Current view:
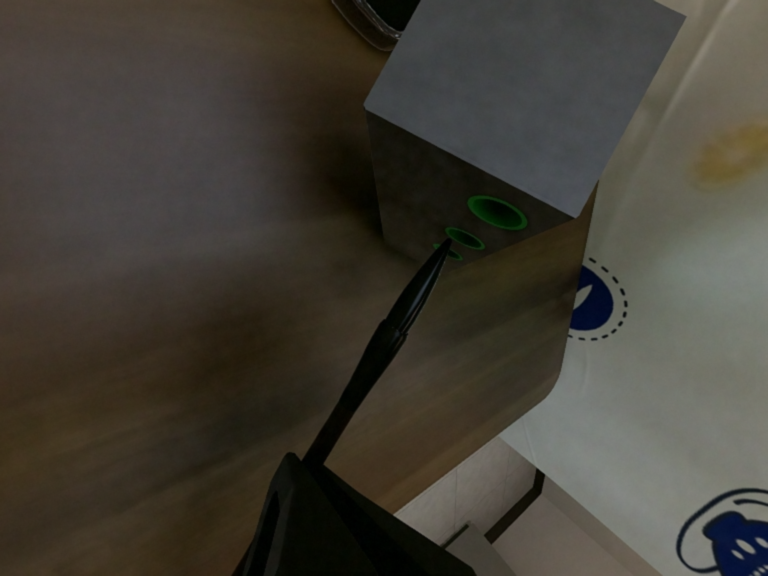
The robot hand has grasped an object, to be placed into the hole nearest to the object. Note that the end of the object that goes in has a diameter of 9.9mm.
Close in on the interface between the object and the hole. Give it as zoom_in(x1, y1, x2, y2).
zoom_in(380, 200, 500, 320)
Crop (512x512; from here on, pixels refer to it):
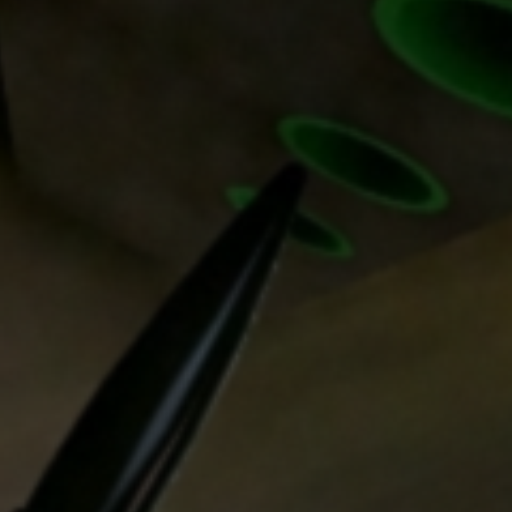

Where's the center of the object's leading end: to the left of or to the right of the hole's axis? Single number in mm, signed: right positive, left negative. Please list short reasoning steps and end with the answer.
Leading end at [301, 162], hole at [360, 165]
Gap along the axis ≈ 1.4 mm
Pushed straight in, it lands at [309, 147]
Its miss has a component of 53.1 px left
Scale that way ≈ 12.09 px/mm
Offset = 53.1 / 12.09 = 4.4 mm
Final answer: -4.4

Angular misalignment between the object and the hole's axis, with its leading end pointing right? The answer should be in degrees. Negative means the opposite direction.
3

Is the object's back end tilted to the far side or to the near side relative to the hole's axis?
Far side

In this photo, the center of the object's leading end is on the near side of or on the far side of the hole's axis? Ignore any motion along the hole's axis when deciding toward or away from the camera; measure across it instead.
Far side

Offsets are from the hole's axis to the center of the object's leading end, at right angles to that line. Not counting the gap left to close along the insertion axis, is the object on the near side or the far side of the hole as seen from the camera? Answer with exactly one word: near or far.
far

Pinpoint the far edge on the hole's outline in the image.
[348, 183]

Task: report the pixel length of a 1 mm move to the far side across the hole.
3.6

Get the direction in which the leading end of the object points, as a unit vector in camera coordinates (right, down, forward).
[0.52, -0.85, -0.08]

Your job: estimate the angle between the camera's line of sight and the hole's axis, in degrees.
73 deg

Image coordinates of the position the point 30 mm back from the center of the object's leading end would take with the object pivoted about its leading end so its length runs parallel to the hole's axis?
[131, 473]

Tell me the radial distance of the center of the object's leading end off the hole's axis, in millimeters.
4.8 mm
